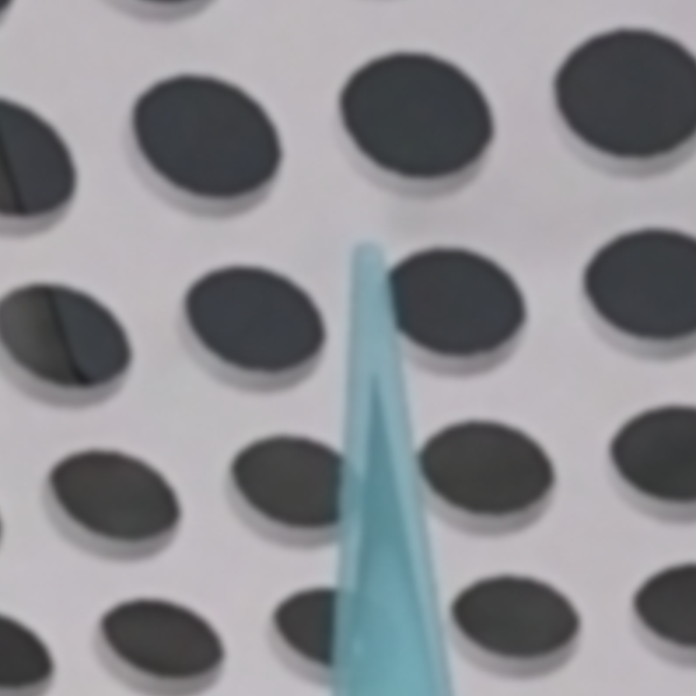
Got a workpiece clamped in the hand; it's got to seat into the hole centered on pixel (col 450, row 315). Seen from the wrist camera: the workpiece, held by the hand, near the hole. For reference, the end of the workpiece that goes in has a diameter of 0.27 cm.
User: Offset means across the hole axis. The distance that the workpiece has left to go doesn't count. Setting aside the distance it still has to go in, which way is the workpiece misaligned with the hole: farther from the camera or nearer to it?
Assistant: Nearer
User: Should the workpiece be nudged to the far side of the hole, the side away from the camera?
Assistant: Yes
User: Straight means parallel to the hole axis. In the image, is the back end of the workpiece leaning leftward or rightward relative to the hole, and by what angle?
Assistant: Rightward, 12.0°
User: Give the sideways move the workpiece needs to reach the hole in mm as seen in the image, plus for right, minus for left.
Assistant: +5 mm
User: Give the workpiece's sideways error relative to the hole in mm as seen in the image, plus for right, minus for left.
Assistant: -5 mm
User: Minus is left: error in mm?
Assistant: -5 mm
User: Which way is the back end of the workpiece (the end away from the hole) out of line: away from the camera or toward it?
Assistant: Away from the camera
